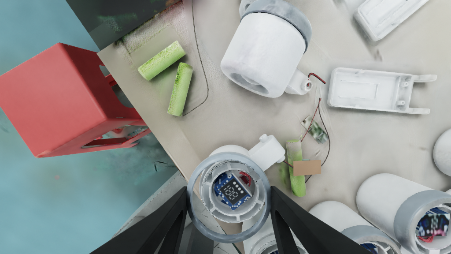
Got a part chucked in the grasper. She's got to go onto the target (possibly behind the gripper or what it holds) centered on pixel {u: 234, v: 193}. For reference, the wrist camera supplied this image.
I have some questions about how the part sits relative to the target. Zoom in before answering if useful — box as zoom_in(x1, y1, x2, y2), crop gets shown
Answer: zoom_in(140, 84, 310, 254)
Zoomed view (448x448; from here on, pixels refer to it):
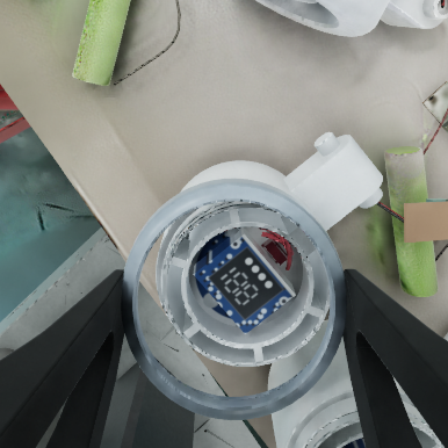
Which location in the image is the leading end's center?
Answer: (233, 287)
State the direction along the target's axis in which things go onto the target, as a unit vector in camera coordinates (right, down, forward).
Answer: [-0.02, -0.09, 1.00]
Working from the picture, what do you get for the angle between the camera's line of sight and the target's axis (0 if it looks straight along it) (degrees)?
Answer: 28 deg
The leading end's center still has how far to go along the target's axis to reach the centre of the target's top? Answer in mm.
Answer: 8.8 mm
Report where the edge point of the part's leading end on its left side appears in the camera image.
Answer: (125, 299)
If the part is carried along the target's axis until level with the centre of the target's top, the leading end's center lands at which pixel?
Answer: (232, 272)
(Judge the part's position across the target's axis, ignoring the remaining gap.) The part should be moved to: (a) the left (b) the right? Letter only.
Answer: b
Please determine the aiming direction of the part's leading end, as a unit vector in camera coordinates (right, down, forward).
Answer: [0.01, 0.11, 0.99]
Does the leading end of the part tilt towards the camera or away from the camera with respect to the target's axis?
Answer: Away
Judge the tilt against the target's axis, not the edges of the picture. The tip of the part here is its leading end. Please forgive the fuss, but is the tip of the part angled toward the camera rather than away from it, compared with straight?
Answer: No
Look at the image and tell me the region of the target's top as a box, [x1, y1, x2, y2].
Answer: [162, 204, 332, 367]
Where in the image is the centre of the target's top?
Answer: (247, 287)
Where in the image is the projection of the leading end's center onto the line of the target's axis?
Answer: (250, 303)
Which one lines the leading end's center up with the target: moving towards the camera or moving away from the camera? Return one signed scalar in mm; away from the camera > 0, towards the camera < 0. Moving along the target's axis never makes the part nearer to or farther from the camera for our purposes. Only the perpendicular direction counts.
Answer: 5.4
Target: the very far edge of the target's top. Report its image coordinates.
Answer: (256, 368)
